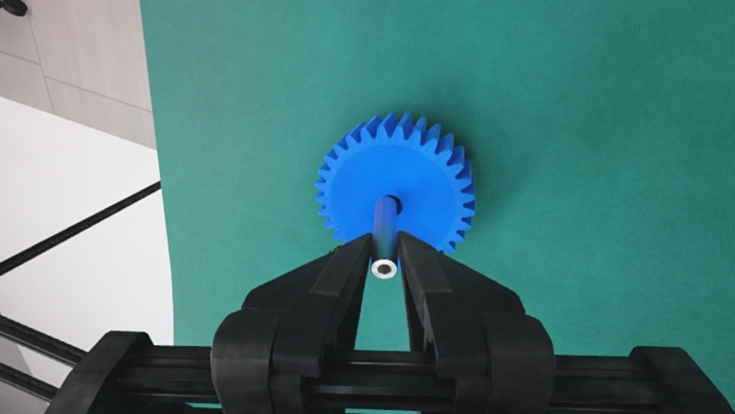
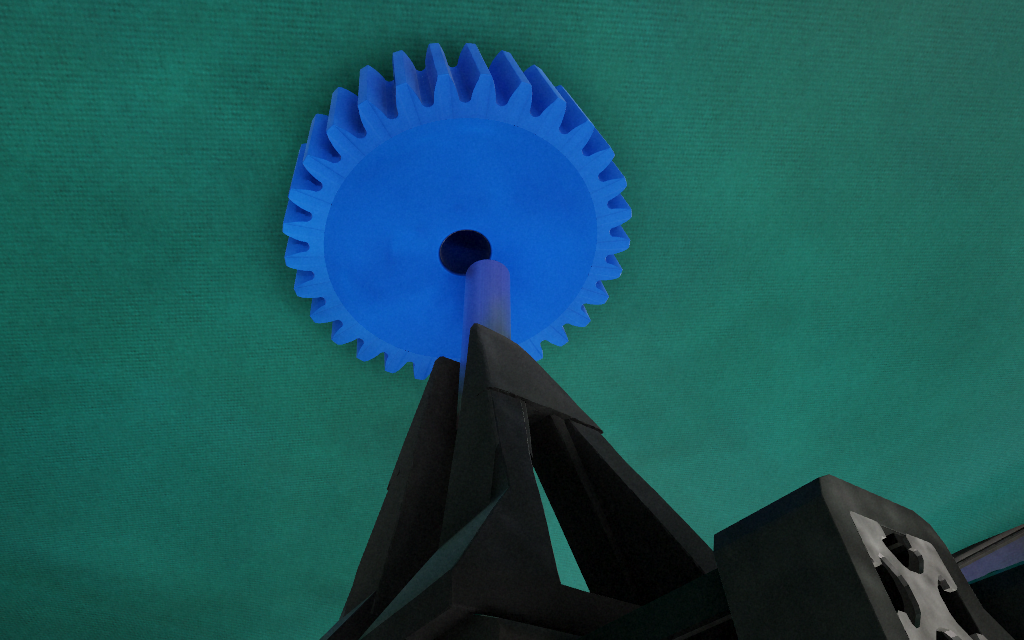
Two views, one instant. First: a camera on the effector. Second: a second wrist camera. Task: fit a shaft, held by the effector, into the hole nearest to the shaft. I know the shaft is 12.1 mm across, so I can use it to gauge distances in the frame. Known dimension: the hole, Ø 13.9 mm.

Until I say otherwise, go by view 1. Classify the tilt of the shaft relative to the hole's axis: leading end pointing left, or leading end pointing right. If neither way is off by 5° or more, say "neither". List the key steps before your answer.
Leading end at (385, 205)
50 mm back along its center line: (384, 264)
If it were straight, that would be at (363, 256)
The difference has a component of 22.2 px right
At about 2.25 px/mm, that's 22.2 / 2.25 = 9.9 mm
Its rear end leans asin(9.9 / 50) = 11° that way, so its leading end points left
Answer: Left
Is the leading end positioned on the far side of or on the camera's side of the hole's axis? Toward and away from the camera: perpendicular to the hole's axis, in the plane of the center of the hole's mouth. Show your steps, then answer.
View 1: leading end at (385, 205), hole at (390, 206)
View 2: leading end at (487, 275), hole at (465, 253)
Let g be the gap along the axis, d the offset away from view 1's camera, and s the offset to the right in view 1
s ≈ -2.7 mm
In view 1 it looks 0.4 mm out along the axis: 0.5 g + 0.87 d + 0.01 s = 0.4
In view 2 it looks 7.3 mm out along the axis: 0.51 g - 0.75 d + 0.41 s = 7.3
Solving: g = 9.3 mm, d = -4.9 mm
Answer: Camera's side
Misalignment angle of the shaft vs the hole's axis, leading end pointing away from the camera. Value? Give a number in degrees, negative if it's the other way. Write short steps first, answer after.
Leading end at (385, 205)
50 mm back along its center line: (384, 264)
If it were straight, that would be at (363, 256)
The difference has a component of 0.1 px towards the camera
At about 1.75 px/mm, that's 0.1 / 1.75 = 0.1 mm
Its rear end leans asin(0.1 / 50) = 0° that way
Answer: 0
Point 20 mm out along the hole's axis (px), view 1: (383, 222)
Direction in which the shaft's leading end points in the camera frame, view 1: [0.06, -0.53, 0.84]
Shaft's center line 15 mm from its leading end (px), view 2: (487, 313)
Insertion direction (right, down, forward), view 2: [-0.17, -0.59, 0.79]
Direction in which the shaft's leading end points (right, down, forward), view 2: [-0.01, -0.69, 0.72]
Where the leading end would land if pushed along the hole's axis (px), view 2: (483, 258)
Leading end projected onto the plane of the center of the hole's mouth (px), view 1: (389, 197)
